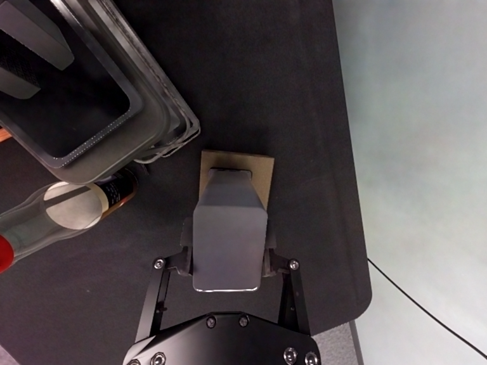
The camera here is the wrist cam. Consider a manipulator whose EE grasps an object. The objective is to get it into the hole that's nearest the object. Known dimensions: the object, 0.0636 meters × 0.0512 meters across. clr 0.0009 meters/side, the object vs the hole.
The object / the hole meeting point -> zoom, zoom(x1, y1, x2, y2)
zoom(160, 130, 310, 280)
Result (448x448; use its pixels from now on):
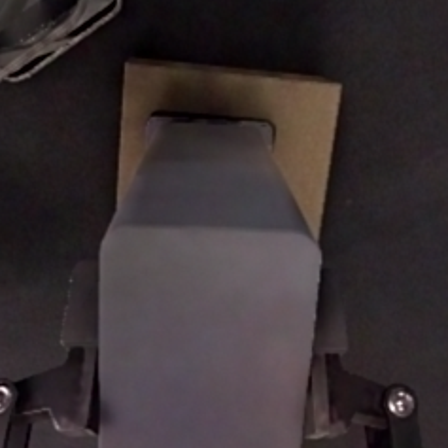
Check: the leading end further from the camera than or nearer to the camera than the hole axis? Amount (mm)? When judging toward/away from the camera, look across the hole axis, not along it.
0.2 mm further
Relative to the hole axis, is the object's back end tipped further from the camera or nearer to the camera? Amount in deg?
2 degrees nearer
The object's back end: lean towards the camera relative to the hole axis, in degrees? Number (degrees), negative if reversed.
+2
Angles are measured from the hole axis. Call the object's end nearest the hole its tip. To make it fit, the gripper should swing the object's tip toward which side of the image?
Left
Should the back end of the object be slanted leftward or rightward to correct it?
It should be slanted rightward.
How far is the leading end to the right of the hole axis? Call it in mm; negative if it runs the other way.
-0.7
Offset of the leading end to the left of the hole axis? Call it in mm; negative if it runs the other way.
+0.7
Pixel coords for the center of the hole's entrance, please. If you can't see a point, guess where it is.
(207, 190)
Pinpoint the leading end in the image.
(206, 194)
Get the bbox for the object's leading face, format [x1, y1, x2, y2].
[142, 115, 273, 266]
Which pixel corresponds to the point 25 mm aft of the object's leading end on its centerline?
(206, 213)
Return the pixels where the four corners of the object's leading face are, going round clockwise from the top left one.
(146, 115), (273, 122), (262, 266), (142, 263)
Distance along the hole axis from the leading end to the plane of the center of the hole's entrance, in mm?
Unclear from this far: probably 0 to 12 mm. A closer look would help.
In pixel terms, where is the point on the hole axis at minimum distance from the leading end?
(207, 193)
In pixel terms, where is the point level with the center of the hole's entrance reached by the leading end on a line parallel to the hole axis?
(205, 191)
